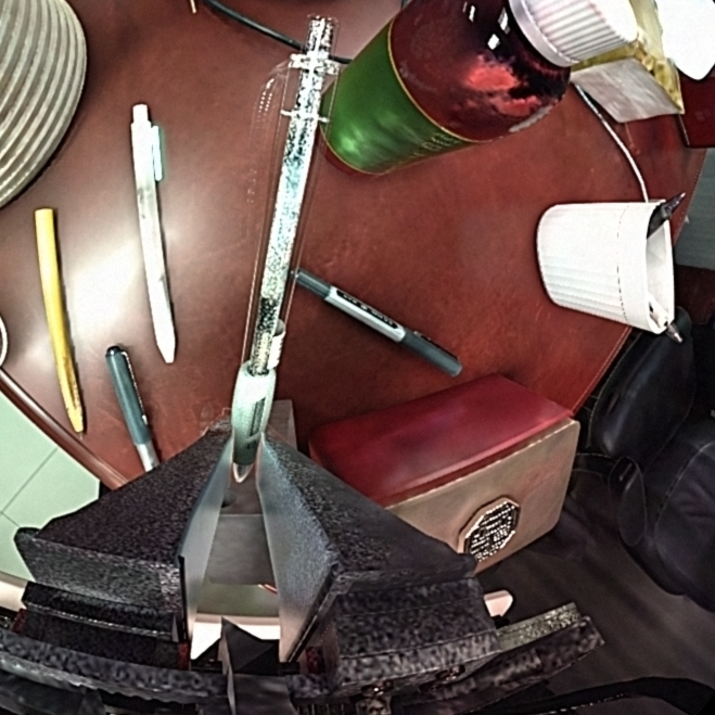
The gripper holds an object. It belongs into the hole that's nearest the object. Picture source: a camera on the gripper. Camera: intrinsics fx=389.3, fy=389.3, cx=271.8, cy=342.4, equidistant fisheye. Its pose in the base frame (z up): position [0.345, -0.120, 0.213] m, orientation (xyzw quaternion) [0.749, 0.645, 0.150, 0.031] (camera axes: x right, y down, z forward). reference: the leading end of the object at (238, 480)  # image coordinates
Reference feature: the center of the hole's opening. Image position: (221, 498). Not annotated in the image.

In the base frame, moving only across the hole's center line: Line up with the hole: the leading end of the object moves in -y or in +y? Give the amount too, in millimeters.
7.9 mm -y
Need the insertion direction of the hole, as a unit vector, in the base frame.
[1.00, 0.00, 0.00]
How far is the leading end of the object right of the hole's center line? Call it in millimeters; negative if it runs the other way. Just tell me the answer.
7.8
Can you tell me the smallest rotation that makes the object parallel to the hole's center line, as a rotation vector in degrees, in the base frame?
[0, -25, 11]
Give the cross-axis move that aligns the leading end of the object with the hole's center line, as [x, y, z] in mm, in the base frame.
[0.0, -7.9, -0.6]
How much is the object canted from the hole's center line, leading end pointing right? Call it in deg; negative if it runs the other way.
-10
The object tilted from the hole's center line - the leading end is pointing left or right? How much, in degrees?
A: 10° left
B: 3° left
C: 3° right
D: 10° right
A
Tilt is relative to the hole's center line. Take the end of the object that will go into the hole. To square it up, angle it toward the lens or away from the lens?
Toward the lens
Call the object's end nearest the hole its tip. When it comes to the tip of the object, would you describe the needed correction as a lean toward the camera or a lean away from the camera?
Toward
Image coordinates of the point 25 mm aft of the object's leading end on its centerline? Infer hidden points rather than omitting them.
(245, 440)
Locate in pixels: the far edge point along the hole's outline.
(220, 489)
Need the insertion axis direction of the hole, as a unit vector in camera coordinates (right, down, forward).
[0.12, 0.96, 0.26]
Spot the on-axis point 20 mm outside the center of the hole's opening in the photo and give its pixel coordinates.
(211, 455)
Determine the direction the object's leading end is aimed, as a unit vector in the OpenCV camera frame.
[-0.16, 0.78, 0.60]
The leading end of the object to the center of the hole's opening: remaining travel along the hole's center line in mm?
7.5 mm
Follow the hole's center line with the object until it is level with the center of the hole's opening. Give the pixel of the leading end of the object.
(241, 495)
